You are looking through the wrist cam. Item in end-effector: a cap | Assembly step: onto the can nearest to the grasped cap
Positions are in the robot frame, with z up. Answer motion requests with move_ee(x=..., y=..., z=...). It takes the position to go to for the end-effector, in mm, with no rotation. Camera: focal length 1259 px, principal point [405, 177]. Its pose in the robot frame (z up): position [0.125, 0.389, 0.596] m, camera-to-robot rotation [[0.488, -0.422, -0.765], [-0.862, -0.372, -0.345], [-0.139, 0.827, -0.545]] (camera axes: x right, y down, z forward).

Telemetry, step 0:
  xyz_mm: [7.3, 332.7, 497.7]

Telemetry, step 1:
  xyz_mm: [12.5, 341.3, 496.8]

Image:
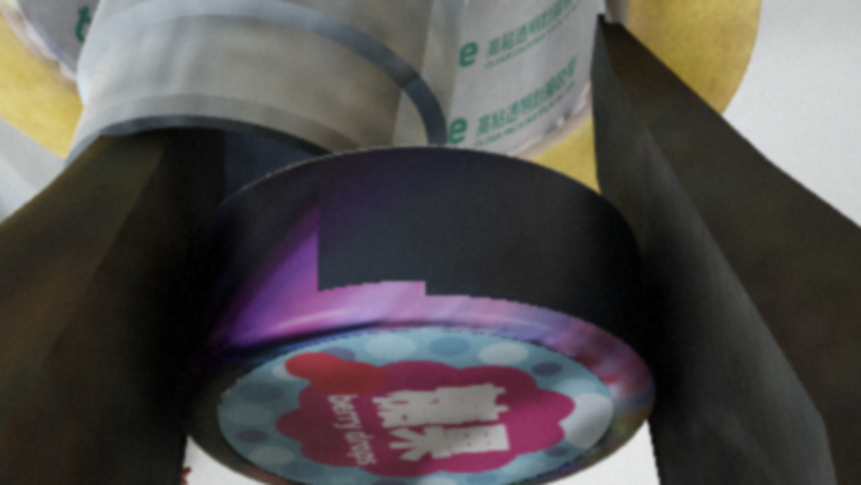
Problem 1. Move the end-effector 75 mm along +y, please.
move_ee(x=12.5, y=416.3, z=496.8)
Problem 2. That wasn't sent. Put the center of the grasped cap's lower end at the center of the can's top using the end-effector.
move_ee(x=2.0, y=359.0, z=492.2)
